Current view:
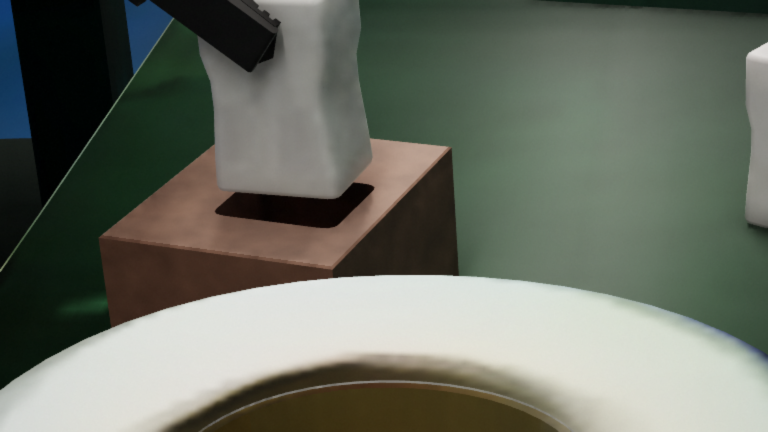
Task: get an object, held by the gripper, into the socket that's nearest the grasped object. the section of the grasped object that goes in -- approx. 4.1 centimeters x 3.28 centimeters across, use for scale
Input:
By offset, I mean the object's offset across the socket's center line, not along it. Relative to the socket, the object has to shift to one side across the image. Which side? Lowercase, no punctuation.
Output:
left

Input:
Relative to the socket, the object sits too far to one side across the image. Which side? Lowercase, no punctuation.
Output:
right

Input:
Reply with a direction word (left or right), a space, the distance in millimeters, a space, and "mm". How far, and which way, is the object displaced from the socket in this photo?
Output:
right 1 mm

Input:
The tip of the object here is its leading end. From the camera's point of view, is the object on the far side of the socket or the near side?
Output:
The far side

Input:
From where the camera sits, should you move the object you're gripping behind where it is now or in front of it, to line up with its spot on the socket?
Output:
In front

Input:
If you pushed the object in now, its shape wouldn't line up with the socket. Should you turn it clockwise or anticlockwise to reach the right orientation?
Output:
Turn it clockwise.

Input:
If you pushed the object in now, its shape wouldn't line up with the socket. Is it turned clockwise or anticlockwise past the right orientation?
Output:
It's turned anticlockwise past it.

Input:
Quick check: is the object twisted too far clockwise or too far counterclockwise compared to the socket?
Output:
counterclockwise

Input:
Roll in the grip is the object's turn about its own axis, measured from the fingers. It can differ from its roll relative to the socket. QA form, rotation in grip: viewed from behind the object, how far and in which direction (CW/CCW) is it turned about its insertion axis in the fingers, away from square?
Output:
2.0° CCW

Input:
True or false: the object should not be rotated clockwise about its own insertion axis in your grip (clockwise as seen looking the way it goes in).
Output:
False

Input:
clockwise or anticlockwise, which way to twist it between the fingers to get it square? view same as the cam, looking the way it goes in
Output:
clockwise
